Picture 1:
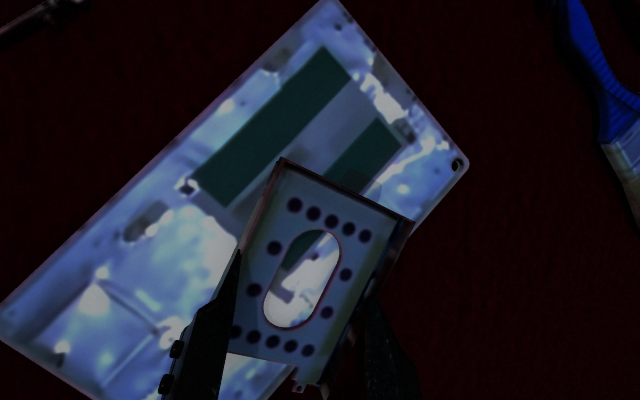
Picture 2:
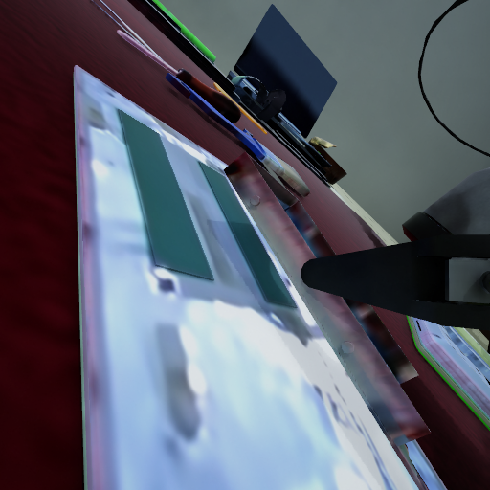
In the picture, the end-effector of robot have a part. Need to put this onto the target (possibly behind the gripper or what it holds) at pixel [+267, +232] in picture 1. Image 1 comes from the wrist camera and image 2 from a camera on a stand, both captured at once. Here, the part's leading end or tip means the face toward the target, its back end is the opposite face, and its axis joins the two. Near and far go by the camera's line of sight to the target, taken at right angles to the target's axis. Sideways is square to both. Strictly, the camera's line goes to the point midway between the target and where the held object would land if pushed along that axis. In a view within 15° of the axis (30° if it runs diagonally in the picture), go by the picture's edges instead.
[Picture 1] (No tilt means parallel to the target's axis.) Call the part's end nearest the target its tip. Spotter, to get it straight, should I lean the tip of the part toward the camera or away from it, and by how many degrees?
Away from the camera, 9°

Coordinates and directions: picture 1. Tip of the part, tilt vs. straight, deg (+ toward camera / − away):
9°

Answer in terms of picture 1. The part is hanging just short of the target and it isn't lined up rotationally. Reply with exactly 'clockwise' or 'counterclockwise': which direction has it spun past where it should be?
counterclockwise

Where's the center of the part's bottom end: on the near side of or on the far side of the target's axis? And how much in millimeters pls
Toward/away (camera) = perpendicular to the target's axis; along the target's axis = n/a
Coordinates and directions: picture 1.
far side, 29.8 mm
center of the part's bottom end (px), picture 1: (298, 288)
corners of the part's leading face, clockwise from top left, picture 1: (278, 154), (404, 216), (314, 396), (176, 371)
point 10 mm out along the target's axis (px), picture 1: (268, 235)
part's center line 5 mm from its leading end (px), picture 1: (300, 293)
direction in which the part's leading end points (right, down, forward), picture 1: [-0.31, -0.21, 0.93]
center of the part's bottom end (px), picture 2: (327, 299)
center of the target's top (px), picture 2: (255, 283)
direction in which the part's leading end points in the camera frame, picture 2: [-0.78, 0.56, 0.29]
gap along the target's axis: 10.8 mm
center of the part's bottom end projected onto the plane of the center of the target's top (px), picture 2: (307, 314)
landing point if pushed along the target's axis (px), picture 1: (294, 281)

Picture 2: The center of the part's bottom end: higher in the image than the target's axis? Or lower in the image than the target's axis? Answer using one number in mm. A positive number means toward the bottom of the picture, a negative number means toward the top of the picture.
21.4

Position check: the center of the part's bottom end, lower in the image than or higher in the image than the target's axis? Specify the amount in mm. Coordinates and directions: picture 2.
lower, 21.4 mm

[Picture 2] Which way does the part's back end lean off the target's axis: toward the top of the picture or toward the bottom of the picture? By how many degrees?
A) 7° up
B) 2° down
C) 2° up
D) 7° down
D

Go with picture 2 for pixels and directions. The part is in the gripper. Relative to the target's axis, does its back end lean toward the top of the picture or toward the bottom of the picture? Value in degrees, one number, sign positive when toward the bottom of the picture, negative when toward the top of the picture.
7

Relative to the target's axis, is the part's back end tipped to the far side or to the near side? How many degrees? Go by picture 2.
far side, 6°

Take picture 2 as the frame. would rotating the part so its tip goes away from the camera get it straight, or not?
yes
